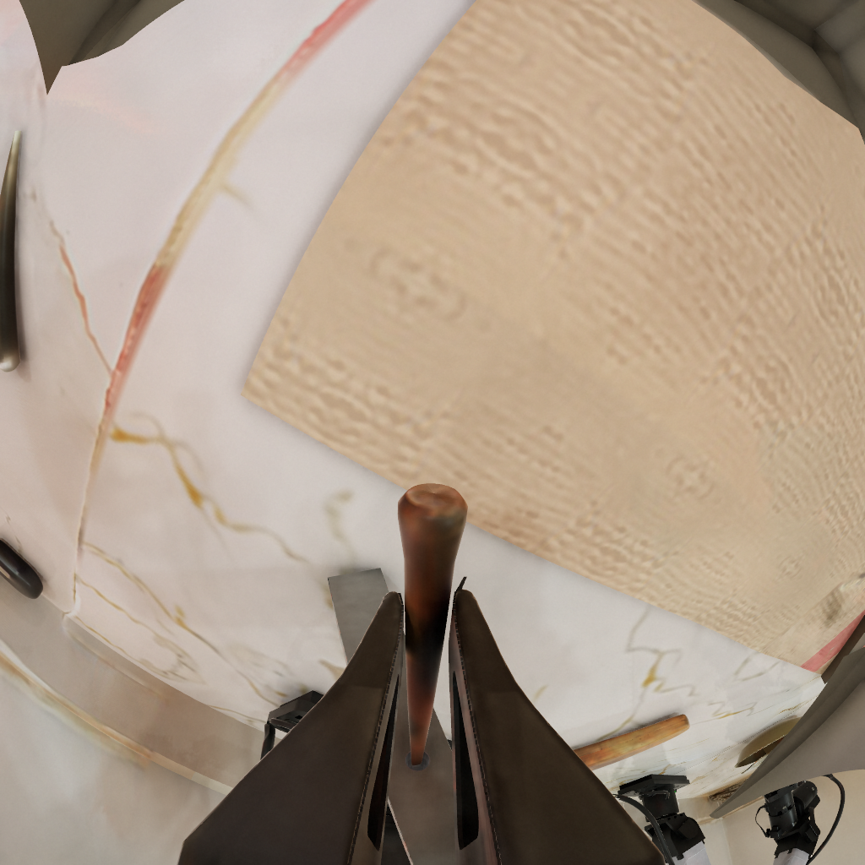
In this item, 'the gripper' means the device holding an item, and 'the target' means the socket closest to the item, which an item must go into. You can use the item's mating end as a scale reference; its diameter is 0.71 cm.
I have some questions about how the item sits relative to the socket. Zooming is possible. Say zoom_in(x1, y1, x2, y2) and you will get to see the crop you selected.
zoom_in(370, 710, 470, 810)
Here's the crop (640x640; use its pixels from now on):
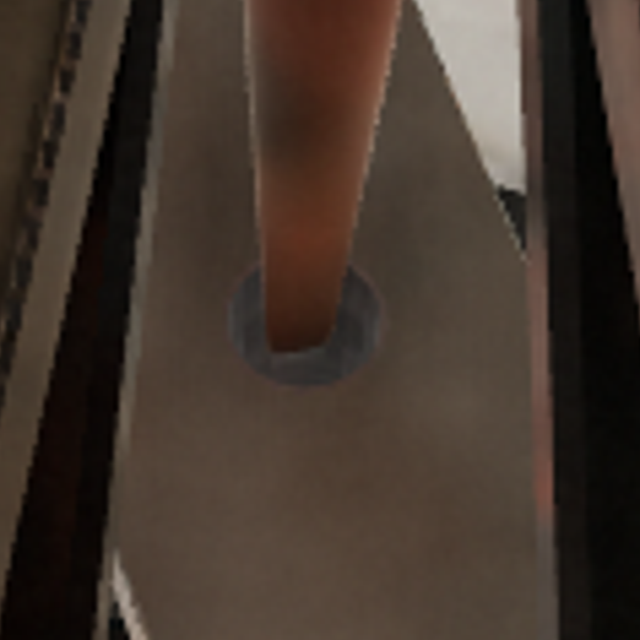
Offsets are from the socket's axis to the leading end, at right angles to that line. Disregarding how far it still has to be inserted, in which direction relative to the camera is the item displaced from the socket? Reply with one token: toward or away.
toward
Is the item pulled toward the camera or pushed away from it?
pulled
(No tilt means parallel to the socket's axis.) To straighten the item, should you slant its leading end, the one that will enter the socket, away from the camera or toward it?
away
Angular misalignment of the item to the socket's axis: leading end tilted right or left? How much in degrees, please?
left, 0.5°
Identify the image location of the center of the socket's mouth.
(304, 320)
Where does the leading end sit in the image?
(299, 347)
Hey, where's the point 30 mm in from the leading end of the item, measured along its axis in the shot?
(319, 81)
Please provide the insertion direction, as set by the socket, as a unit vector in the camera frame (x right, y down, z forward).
[-0.04, 0.87, 0.49]
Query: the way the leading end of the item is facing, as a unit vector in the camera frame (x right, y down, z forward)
[-0.06, 0.95, 0.30]
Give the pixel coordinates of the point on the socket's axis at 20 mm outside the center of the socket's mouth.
(310, 218)
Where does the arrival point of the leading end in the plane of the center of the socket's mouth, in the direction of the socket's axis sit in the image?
(299, 353)
